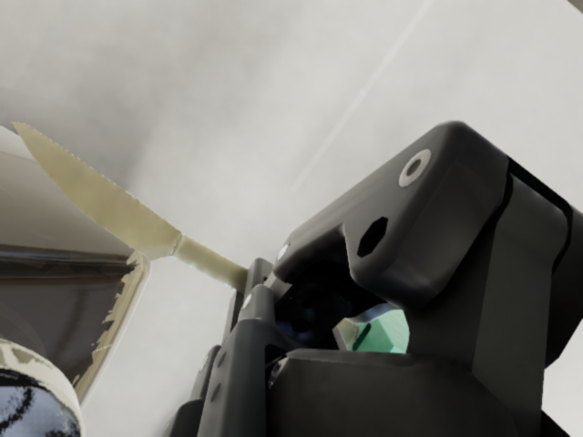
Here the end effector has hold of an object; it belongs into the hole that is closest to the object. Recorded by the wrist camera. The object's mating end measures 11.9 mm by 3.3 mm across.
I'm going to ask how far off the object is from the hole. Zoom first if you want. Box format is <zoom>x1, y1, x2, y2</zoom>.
<zoom>310, 290, 410, 390</zoom>
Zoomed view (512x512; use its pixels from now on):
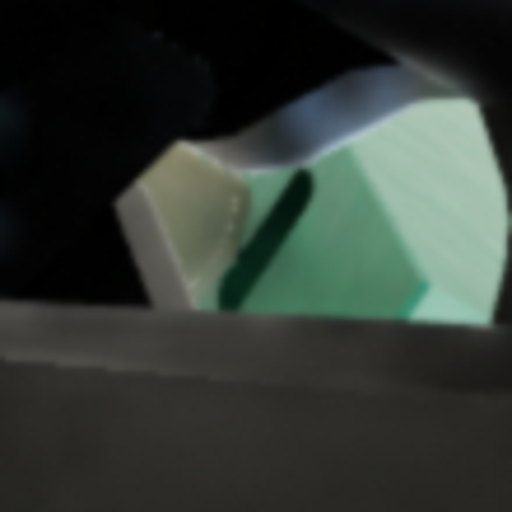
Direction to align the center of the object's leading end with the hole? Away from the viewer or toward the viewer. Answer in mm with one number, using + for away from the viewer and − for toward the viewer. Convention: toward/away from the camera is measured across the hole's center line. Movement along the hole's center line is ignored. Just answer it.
-1.9
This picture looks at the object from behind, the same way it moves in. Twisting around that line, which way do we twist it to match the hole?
Clockwise.
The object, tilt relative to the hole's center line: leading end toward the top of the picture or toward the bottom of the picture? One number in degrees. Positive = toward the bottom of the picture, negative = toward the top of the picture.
0
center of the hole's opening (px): (265, 243)
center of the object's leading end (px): (232, 252)
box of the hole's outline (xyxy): [218, 167, 313, 320]
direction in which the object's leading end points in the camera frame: [0.83, 0.52, 0.20]
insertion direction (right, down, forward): [0.86, 0.51, 0.09]
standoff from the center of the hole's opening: 1.3 mm
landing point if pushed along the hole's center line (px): (246, 260)
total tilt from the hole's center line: 7°
